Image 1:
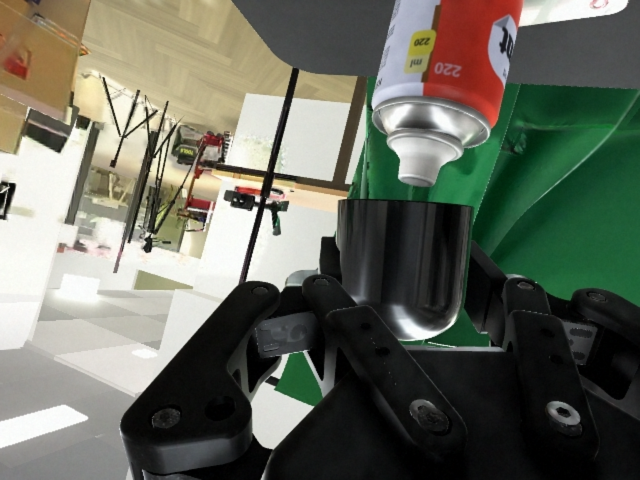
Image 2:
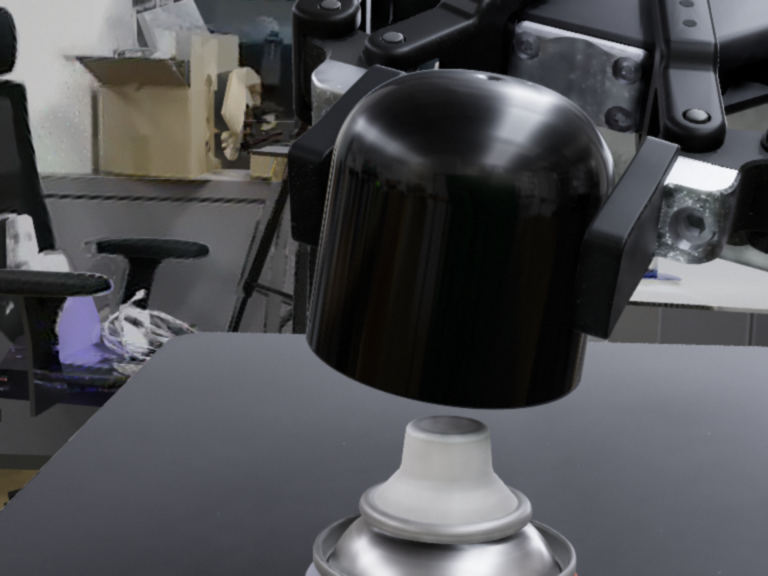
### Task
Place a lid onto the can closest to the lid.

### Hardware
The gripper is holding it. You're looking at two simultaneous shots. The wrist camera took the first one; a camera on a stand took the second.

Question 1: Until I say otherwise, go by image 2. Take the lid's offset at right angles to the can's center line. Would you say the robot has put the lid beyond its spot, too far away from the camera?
Yes

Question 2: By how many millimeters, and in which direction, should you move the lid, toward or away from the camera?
9.6 mm toward the camera

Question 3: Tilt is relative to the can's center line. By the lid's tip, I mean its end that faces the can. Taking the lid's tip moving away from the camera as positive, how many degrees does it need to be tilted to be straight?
-9°

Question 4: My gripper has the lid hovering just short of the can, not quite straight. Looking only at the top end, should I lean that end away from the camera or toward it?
Away from the camera.

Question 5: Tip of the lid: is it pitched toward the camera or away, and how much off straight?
Away, 9°

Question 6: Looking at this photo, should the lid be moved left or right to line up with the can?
It should be moved right.

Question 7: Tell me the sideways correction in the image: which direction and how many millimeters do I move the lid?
Right, 1.3 mm

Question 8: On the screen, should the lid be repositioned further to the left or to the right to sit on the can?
It should be repositioned further to the right.

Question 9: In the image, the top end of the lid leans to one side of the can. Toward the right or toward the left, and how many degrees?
Toward the right, 7°

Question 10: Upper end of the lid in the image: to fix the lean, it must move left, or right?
left
